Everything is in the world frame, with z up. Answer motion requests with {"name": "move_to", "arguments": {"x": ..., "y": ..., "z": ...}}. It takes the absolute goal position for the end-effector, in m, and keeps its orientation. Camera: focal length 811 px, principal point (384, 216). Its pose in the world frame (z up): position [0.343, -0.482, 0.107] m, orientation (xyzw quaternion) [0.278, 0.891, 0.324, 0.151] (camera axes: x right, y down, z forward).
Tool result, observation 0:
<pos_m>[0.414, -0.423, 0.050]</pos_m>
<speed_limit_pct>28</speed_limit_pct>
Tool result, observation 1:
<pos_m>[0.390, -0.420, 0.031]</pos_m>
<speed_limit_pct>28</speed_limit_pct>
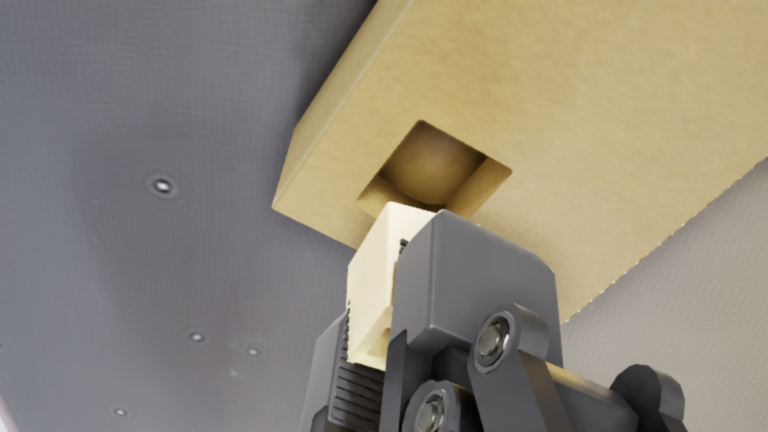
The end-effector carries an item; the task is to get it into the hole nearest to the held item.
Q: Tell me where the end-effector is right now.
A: [0.390, -0.420, 0.031]

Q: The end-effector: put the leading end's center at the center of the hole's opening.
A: {"name": "move_to", "arguments": {"x": 0.386, "y": -0.422, "z": 0.024}}

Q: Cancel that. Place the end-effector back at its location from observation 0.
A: {"name": "move_to", "arguments": {"x": 0.414, "y": -0.423, "z": 0.050}}
